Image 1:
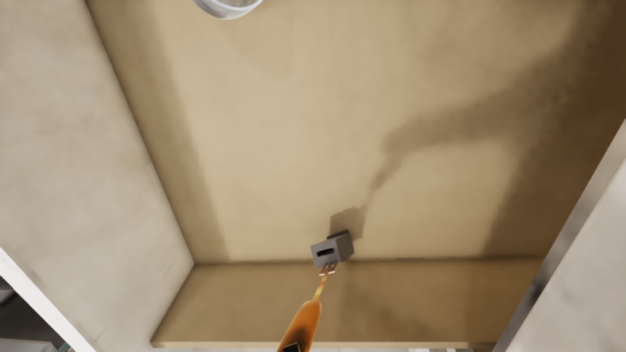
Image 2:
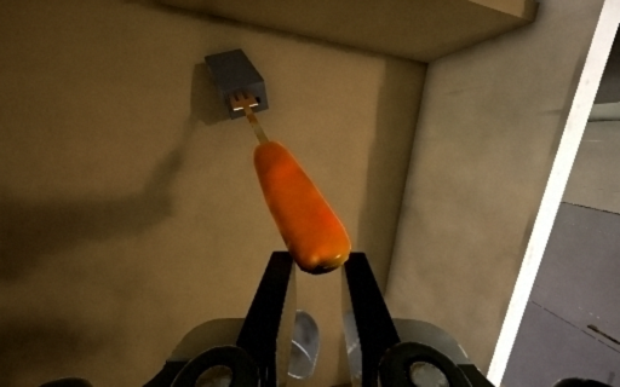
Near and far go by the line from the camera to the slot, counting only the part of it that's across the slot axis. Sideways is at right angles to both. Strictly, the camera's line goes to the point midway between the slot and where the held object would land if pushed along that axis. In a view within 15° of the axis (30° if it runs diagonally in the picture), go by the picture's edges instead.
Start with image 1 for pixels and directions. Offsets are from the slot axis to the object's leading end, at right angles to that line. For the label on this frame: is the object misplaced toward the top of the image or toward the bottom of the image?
Bottom
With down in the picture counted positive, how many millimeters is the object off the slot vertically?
11 mm
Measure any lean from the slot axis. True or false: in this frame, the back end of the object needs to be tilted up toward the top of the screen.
True
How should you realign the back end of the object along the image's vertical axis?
Tilt it up
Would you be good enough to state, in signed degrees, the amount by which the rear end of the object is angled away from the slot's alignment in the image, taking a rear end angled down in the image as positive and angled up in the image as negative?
+14°
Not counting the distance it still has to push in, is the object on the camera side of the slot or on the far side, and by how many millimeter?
On the camera side, 2 mm.
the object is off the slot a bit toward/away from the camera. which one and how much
toward, 2 mm
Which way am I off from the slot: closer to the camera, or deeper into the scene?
Closer to the camera.
